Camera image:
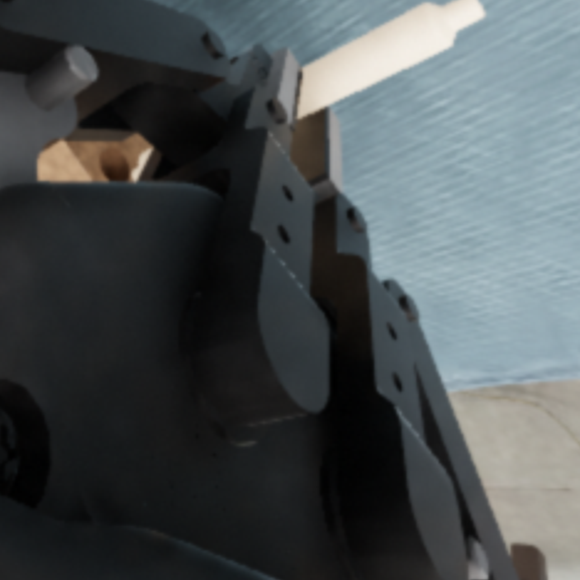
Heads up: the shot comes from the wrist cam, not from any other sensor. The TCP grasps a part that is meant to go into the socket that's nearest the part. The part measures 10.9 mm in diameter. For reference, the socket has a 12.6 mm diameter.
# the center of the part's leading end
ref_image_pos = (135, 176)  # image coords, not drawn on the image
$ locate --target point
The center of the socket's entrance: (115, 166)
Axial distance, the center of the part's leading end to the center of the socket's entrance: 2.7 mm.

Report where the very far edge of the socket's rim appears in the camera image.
(126, 160)
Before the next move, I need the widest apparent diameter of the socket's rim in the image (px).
41 px
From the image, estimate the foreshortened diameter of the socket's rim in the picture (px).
27 px
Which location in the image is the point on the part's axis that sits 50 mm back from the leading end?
(273, 107)
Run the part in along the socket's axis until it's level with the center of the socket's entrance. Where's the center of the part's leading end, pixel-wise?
(129, 179)
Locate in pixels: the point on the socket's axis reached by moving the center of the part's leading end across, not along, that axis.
(120, 163)
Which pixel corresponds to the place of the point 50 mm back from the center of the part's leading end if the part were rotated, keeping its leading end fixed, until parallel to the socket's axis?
(269, 109)
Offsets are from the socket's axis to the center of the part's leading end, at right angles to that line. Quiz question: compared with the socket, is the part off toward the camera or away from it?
Away from it
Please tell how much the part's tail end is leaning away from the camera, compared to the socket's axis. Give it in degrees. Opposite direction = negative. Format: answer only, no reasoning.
+3
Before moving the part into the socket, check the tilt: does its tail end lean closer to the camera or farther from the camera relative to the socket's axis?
farther
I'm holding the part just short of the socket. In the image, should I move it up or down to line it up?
up
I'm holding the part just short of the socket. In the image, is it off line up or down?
down
